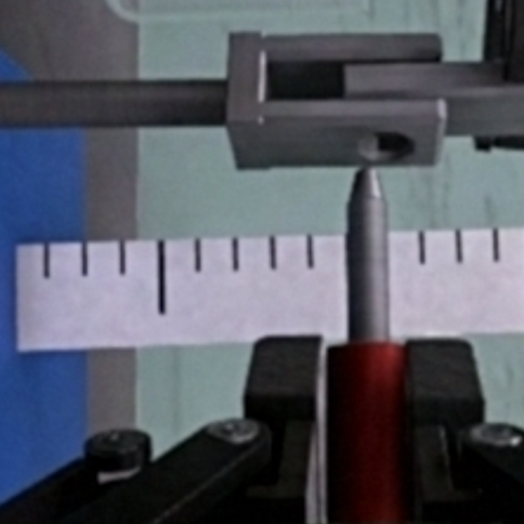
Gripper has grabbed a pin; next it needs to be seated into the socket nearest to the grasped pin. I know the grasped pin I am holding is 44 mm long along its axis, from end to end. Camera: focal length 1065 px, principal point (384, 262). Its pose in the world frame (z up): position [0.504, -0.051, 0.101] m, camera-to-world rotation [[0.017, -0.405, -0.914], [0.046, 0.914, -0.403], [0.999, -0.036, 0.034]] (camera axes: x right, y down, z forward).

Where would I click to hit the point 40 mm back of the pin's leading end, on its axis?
(370, 510)
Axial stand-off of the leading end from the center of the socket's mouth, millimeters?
3 mm
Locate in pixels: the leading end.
(366, 169)
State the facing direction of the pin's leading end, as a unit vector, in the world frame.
[0.18, -0.98, 0.03]
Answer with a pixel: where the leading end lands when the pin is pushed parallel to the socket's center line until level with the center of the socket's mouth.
(366, 146)
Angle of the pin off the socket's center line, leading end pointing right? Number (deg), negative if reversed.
0
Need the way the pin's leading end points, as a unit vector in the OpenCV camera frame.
[-0.02, -0.97, 0.24]
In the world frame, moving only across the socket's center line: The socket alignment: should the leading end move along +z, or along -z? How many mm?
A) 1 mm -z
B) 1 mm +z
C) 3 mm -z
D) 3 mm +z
D
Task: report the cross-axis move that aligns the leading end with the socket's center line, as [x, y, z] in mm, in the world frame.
[-0.1, 0.1, 2.5]
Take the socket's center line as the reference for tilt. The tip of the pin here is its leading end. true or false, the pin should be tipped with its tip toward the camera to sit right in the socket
false
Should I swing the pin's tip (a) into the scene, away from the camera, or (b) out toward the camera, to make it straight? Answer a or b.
a
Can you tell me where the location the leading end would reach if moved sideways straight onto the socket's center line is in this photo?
(387, 169)
